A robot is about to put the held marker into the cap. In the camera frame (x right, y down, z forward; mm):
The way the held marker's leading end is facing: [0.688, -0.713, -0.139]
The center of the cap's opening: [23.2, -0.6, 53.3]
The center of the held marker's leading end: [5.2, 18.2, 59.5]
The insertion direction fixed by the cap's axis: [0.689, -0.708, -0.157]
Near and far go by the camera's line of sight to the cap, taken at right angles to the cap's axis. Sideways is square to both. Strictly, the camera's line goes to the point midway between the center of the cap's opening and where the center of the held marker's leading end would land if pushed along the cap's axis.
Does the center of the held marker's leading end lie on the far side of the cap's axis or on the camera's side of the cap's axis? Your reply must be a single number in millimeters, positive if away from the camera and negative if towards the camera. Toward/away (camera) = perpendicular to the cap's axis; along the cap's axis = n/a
2.0
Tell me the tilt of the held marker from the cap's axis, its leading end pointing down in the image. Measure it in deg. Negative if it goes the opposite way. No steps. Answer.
-1
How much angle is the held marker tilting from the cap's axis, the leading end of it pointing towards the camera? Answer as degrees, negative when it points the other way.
-1
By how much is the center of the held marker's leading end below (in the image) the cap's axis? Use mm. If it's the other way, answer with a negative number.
-0.4
